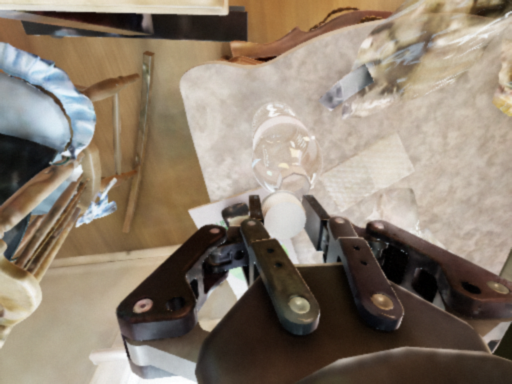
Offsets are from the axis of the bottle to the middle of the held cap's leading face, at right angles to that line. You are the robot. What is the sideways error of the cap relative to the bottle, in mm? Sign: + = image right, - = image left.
-13.6 mm
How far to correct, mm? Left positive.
-13.6 mm
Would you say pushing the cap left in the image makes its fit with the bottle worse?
Yes
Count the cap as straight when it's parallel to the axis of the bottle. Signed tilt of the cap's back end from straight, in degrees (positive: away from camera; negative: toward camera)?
-6°
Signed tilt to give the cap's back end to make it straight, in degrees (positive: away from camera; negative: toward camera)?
+6°
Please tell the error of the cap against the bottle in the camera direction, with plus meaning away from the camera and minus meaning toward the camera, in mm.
+5.6 mm
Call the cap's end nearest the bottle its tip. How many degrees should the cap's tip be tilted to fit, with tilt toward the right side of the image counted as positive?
5°
